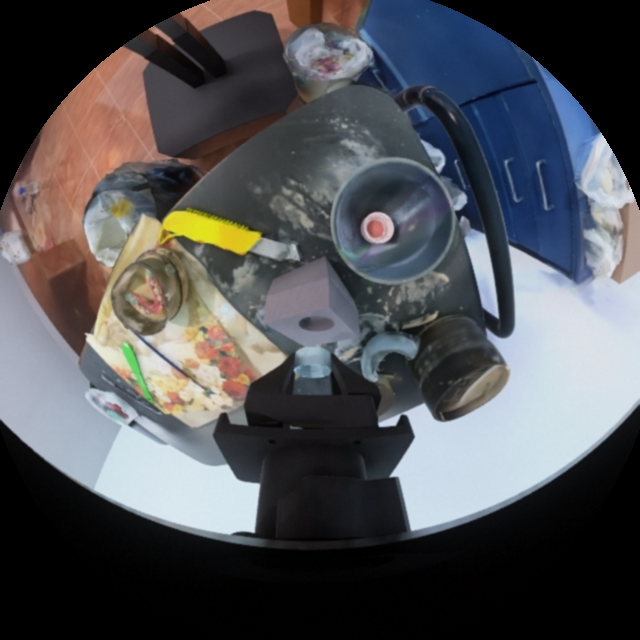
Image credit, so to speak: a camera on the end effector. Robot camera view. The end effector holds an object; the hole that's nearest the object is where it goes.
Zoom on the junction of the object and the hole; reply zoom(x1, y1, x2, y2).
zoom(260, 280, 360, 380)
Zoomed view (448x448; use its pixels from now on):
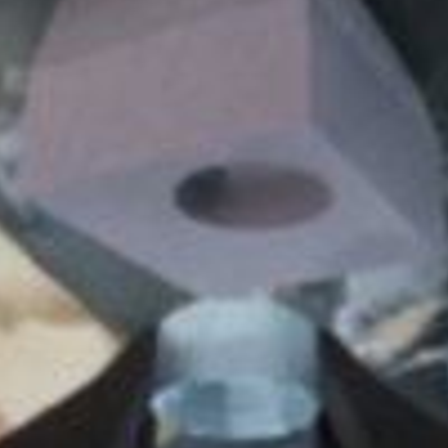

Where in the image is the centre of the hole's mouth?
(253, 198)

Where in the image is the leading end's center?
(236, 332)

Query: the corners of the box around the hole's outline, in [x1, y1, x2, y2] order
[173, 162, 334, 230]

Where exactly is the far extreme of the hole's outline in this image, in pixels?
(252, 230)

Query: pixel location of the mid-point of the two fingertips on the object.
(236, 354)

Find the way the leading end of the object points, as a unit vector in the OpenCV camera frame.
[-0.01, -0.83, 0.56]

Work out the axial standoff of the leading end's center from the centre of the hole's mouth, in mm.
31

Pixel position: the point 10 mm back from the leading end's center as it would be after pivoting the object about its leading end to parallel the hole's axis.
(236, 382)

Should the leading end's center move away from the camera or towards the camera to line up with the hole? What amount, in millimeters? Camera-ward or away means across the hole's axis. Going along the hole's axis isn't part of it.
Hard to tell from this view: somewhere between 2 mm away and 12 mm away. A closer look or another angle would help.

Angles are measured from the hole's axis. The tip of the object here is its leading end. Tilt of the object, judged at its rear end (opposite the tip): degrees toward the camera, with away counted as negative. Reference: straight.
9°

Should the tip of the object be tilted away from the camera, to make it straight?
No
